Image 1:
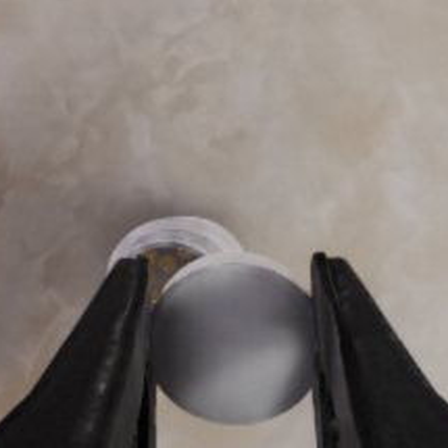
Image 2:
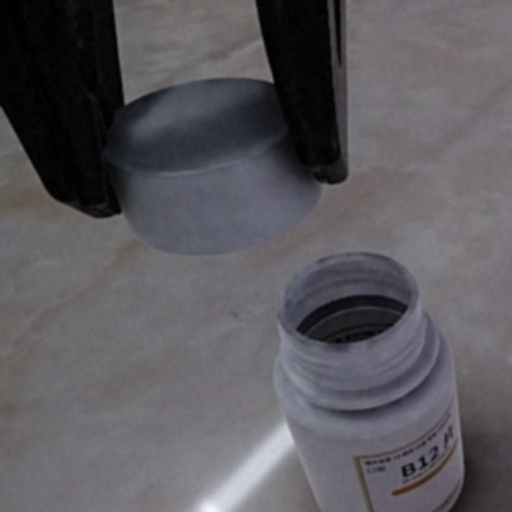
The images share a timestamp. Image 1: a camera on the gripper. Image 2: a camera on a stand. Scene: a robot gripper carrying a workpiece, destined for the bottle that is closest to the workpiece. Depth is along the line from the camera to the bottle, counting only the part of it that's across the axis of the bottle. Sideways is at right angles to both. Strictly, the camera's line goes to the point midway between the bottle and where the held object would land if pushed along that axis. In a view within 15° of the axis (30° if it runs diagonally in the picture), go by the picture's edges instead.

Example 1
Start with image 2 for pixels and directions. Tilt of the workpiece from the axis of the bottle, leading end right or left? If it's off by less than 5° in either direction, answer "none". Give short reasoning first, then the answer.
Leading end at [227, 199]
10 mm back along its center line: [206, 138]
If it were straight, that would be at [207, 141]
The difference has a component of 0.1 px left
At about 7.38 px/mm, that's 0.1 / 7.38 = 0.0 mm
Its rear end leans asin(0.0 / 10) = 0° that way
=> none

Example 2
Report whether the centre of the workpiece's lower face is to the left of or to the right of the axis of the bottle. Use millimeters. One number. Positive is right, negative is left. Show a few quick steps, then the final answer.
Leading end at [227, 199], bottle at [347, 296]
Gap along the axis ≈ 20.7 mm
Pushed straight on, it lands at [263, 299]
Its miss has a component of 82.1 px left
Scale that way ≈ 5.96 px/mm
Offset = 82.1 / 5.96 = 13.8 mm
=> -13.8

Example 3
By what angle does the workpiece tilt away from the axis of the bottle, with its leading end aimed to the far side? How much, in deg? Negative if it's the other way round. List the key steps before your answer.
Leading end at [227, 199]
10 mm back along its center line: [206, 138]
If it were straight, that would be at [207, 141]
The difference has a component of 2.6 px to the far side
At about 3.75 px/mm, that's 2.6 / 3.75 = 0.7 mm
Its rear end leans asin(0.7 / 10) = 4° that way, so its leading end points to the near side
=> -4
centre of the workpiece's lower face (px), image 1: [235, 328]
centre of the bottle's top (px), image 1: [167, 297]
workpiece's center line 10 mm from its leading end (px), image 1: [235, 343]
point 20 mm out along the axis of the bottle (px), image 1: [153, 312]
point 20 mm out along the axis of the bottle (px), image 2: [325, 200]
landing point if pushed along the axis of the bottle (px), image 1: [236, 310]

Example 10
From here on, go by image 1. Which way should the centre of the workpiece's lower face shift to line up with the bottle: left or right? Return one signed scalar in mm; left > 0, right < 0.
14.3

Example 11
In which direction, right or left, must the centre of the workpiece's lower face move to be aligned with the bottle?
left

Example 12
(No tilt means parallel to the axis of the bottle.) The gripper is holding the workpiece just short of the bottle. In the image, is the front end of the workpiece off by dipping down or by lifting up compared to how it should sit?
up

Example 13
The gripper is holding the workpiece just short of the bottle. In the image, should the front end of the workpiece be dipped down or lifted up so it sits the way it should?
down
